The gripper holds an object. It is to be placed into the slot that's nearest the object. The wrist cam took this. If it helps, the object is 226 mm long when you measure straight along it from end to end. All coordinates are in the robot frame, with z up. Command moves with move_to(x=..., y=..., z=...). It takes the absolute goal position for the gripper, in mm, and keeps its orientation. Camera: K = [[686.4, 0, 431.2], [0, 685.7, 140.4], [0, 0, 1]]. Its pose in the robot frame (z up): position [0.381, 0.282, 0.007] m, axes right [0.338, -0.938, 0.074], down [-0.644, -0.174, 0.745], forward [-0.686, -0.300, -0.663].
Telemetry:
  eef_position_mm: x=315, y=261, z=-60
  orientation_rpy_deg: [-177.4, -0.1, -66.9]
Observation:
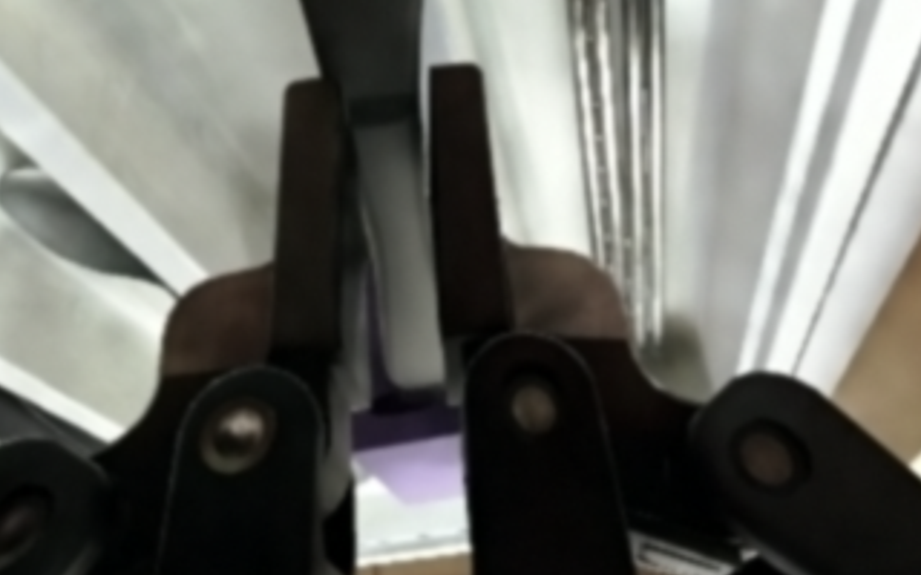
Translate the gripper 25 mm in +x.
move_to(x=340, y=261, z=-60)

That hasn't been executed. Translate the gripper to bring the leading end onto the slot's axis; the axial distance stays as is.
move_to(x=311, y=267, z=-58)
